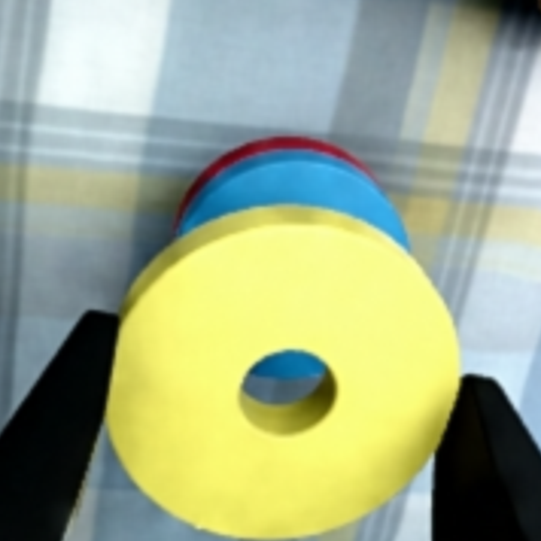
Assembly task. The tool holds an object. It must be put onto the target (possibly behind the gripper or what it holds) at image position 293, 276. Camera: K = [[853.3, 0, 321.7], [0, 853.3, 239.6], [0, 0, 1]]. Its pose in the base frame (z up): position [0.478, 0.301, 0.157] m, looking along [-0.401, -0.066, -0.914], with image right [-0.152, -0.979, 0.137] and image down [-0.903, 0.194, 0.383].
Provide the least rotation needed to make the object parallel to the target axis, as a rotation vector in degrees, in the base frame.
[-2, -2, 0]

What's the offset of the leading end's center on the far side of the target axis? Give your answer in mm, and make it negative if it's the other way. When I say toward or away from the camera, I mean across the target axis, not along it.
-9.3

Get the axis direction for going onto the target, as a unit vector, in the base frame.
[0.00, 0.00, -1.00]

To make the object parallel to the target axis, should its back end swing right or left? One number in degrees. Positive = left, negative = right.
2

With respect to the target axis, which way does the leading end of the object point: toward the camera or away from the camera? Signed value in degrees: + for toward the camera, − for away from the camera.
-2

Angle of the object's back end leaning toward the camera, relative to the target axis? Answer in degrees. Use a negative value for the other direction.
2

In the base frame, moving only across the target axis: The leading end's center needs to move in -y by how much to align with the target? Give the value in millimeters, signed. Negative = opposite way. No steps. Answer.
5.0
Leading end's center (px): (280, 363)
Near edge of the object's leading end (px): (244, 207)
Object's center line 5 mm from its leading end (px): (285, 383)
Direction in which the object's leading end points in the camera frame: [-0.17, -0.35, 0.92]
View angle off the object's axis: 30 degrees
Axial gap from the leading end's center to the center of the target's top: 44.0 mm
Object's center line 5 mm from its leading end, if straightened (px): (284, 384)
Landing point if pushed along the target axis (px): (257, 235)
